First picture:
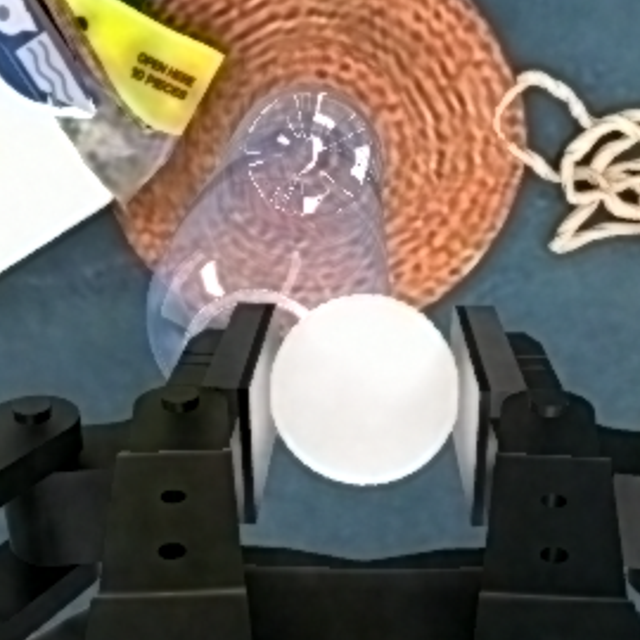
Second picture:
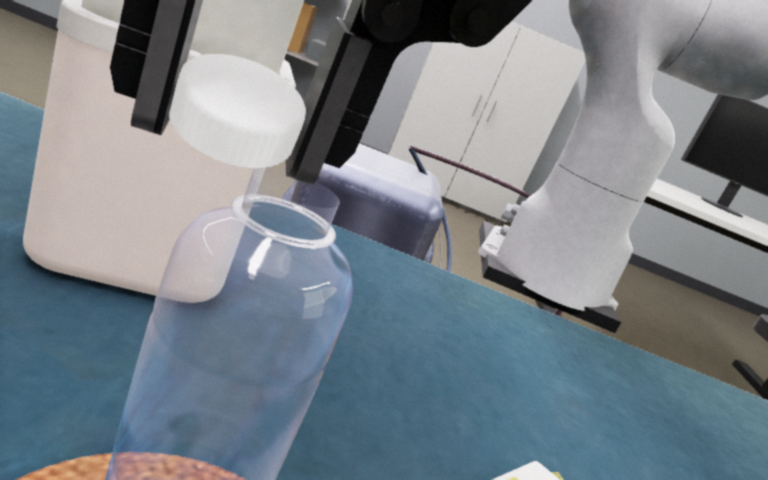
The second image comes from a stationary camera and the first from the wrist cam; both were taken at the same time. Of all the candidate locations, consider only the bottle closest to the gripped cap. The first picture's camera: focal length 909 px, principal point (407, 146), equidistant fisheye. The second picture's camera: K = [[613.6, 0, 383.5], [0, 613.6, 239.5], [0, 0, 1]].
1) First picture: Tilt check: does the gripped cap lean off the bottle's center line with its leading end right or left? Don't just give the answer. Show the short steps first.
Leading end at (364, 384)
10 mm back along its center line: (364, 393)
If it were straight, that would be at (365, 414)
The difference has a component of 3.0 px left
At about 6.18 px/mm, that's 3.0 / 6.18 = 0.5 mm
Its tail end leans asin(0.5 / 10) = 3° that way, so its leading end points right
Answer: right

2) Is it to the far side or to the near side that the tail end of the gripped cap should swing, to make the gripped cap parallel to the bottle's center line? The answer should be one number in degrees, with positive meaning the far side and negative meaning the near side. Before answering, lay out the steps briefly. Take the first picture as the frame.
If it were straight, the gripped cap would be seen about 30° from end-on
It's seen about 9° from end-on
Its tail end leans 30 - 9 = 21° to the near side, so its leading end points to the far side
Answer: 21

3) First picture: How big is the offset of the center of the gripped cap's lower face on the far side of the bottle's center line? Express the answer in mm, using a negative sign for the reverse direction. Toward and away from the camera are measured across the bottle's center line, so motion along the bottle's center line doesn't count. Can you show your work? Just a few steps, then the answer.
The first picture: leading end at (364, 384), bottle at (257, 360)
The second picture: leading end at (233, 125), bottle at (285, 217)
Let g be the gap along the axis, d the offset away from the first picture's camera, and s the offset to the right in the first picture
s ≈ 20.1 mm
In the first picture it looks 0.0 mm out along the axis: 0.48 g + 0.87 d - 0.1 s = 0.0
In the second picture it looks 17.3 mm out along the axis: 0.94 g + 0.34 d - 0.01 s = 17.3
Solving: g = 22.2 mm, d = -9.9 mm
Answer: -9.9

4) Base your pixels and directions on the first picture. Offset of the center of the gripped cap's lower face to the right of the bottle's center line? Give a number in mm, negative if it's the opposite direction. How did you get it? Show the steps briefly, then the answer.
Leading end at (364, 384), bottle at (257, 360)
Gap along the axis ≈ 22.5 mm
Pushed straight on, it lands at (364, 327)
Its miss has a component of 102.5 px right
Scale that way ≈ 5.09 px/mm
Offset = 102.5 / 5.09 = 20.1 mm
Answer: 20.1
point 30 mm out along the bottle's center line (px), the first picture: (239, 443)
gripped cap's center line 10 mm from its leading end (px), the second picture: (244, 93)
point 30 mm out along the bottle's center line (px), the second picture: (321, 119)
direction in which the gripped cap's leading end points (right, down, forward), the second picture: [-0.42, 0.67, 0.61]
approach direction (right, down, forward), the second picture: [-0.37, 0.87, 0.32]
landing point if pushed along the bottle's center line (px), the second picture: (208, 206)
